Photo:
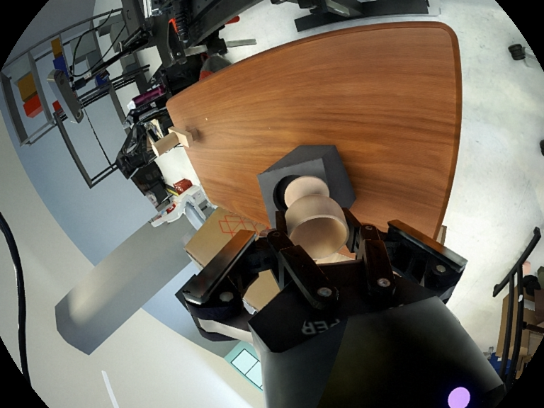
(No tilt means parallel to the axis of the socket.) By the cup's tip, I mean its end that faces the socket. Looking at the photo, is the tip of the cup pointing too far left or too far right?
It's pointing too far left.
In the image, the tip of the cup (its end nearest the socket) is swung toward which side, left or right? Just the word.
left
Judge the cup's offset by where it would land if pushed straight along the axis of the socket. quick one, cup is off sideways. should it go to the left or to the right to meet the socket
to the left
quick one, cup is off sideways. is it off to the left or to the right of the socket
to the right
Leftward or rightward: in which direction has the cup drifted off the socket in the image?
Rightward
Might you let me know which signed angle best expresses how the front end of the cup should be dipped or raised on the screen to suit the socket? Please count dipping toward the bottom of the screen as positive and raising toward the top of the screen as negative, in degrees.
+23°
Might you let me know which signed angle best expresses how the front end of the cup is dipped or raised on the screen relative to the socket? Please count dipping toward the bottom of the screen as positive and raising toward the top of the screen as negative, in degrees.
-23°
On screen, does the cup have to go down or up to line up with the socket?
Down
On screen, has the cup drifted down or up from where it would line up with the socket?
Up
